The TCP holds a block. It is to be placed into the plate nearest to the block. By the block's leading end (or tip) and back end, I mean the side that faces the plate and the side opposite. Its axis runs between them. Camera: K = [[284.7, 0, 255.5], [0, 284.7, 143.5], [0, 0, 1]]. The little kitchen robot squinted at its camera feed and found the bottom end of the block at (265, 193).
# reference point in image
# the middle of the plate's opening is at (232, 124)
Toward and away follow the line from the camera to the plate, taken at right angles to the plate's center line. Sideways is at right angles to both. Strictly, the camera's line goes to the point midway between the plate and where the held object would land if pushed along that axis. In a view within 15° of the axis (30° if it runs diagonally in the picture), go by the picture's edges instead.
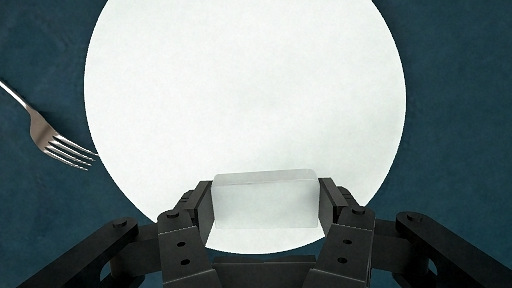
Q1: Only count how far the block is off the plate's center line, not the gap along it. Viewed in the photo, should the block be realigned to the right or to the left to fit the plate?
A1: Left

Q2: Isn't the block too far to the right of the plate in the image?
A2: Yes

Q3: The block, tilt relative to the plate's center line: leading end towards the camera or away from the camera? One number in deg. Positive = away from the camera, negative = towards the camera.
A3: -1

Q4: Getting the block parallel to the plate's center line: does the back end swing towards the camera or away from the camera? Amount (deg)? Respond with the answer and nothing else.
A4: 1 deg towards

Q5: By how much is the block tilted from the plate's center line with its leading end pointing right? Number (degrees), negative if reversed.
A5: -8

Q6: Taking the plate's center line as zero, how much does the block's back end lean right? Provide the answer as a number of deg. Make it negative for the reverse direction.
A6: 8

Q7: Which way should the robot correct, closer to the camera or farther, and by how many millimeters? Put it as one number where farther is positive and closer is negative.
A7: -16.7 mm

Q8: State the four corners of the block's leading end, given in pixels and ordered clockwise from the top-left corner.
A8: (213, 170), (316, 167), (314, 214), (218, 216)

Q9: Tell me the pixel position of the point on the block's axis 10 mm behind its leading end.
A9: (265, 203)

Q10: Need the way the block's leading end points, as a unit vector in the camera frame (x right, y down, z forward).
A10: [0.03, -0.42, 0.91]

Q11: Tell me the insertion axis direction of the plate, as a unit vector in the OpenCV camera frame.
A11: [0.15, -0.34, 0.93]

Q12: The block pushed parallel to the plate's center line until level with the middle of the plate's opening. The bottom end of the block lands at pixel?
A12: (271, 168)
